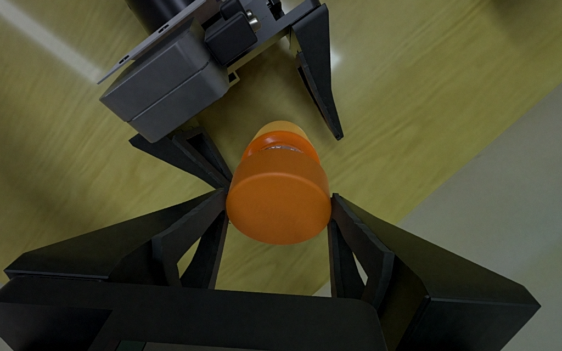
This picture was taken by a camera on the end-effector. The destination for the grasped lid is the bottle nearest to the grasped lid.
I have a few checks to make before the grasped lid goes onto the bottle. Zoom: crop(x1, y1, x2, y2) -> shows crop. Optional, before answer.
crop(190, 120, 350, 280)
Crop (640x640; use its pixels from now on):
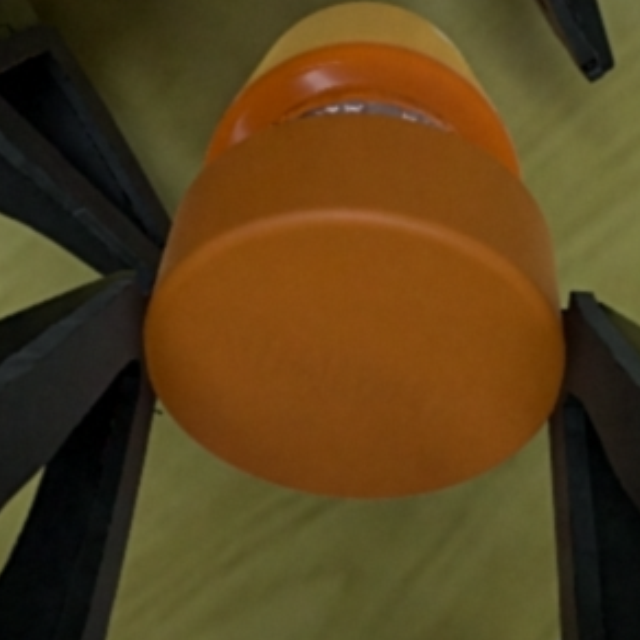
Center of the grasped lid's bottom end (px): [360, 271]
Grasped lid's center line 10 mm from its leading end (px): [356, 326]
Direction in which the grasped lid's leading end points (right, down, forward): [0.06, -0.64, 0.77]
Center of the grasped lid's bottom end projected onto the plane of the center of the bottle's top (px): [361, 246]
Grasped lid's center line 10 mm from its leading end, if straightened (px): [360, 299]

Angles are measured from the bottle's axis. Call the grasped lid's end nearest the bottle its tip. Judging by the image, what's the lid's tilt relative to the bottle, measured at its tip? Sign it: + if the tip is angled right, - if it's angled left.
2°

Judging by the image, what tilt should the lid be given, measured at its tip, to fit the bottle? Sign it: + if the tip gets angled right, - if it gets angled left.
-2°

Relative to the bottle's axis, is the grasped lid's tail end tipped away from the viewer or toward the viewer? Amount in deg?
Away, 23°

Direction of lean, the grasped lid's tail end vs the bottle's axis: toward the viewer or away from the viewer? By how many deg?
Away, 23°
